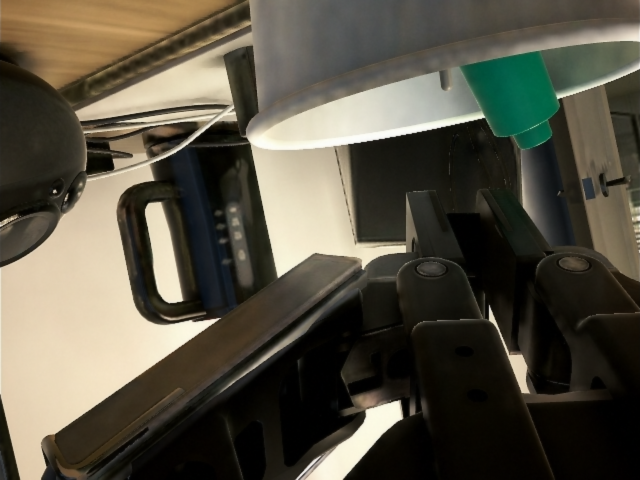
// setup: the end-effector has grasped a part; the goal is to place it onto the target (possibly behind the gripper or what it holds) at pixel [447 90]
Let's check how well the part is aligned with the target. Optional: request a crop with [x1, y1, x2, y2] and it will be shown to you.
[310, 50, 510, 250]
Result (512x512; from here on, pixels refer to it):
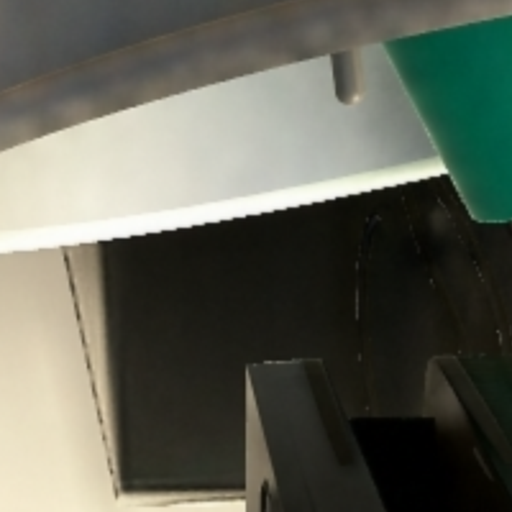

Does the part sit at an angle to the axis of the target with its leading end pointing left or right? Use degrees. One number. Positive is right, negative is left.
10

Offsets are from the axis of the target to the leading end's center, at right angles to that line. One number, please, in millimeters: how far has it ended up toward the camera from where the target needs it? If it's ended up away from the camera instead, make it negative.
-5.1 mm
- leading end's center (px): (373,418)
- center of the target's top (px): (353,103)
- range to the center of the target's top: 16.5 cm
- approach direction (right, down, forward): [-0.21, -0.98, -0.02]
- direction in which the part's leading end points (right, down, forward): [-0.04, -1.00, -0.05]
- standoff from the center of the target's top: 27.3 mm
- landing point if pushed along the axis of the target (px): (310,122)
